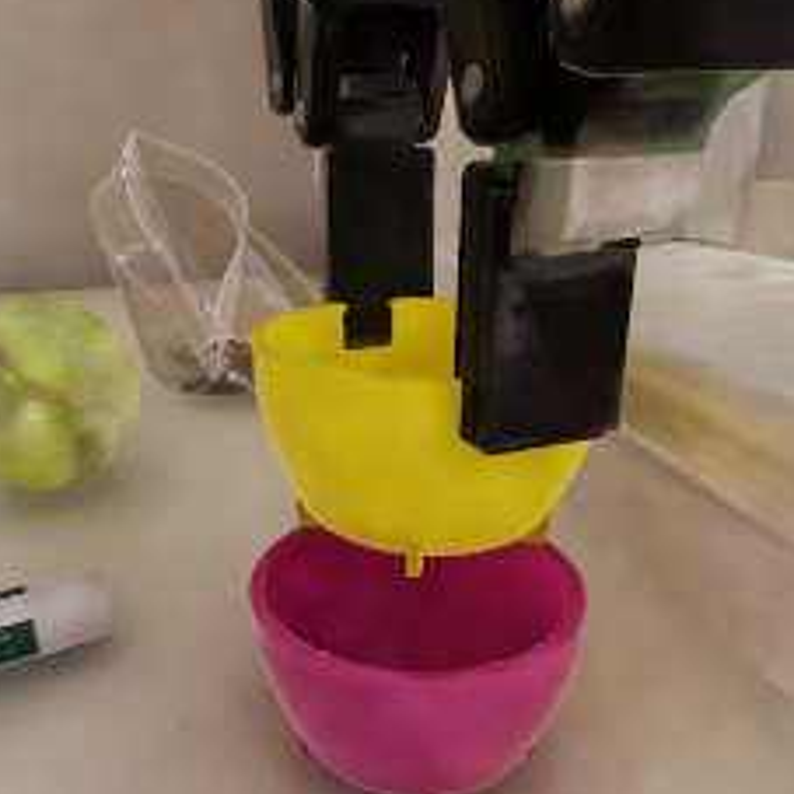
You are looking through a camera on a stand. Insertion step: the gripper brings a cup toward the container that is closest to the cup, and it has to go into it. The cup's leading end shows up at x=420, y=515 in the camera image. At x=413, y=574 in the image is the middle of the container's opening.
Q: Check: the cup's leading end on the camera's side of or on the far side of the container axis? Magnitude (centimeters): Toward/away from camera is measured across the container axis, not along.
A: far side, 0.56 cm
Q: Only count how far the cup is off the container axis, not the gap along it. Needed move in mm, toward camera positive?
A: 5.6 mm
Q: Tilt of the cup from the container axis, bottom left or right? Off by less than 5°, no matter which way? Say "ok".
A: ok
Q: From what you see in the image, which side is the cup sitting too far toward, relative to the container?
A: The right
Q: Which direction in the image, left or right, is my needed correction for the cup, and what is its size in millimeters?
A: Left, 1.3 mm
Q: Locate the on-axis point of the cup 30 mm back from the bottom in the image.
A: x=427, y=355
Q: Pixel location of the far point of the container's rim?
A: x=414, y=507
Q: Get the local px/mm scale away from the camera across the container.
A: 2.9
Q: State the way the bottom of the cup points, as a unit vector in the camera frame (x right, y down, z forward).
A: [0.01, 0.94, 0.34]
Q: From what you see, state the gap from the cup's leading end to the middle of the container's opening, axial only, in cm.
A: 0.89 cm
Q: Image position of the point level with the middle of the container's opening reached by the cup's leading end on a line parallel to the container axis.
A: x=420, y=558
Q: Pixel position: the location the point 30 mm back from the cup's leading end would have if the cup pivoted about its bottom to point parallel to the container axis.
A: x=422, y=355
